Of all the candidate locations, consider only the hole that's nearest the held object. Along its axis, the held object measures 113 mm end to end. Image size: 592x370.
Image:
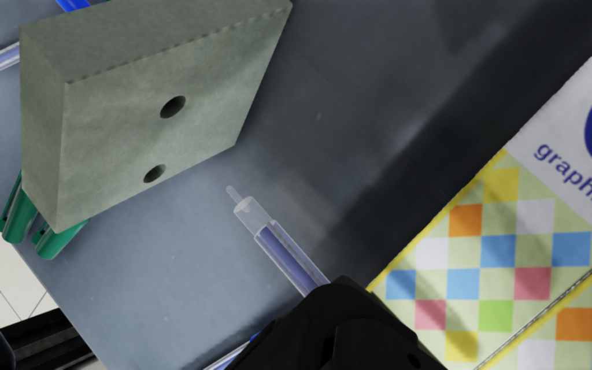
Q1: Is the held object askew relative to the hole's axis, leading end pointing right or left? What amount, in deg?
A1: Left, 0.5°
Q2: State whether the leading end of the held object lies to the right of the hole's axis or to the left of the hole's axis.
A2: Left
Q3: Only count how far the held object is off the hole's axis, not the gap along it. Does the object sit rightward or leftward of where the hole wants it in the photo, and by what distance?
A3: Leftward, 3.4 mm
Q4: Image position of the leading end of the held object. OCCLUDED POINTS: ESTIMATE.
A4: (227, 186)
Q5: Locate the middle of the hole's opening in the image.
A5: (172, 107)
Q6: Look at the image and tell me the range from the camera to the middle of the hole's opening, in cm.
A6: 21.1 cm
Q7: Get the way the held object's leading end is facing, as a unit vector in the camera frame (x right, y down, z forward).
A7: [-0.65, -0.71, 0.25]
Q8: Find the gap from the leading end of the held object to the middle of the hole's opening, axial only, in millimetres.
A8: 33.5 mm
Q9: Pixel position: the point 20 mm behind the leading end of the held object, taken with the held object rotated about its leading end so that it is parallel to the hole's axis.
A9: (267, 233)
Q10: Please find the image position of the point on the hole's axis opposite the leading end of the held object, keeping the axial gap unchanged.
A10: (235, 180)
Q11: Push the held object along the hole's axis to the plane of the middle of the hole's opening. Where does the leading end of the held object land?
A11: (165, 113)
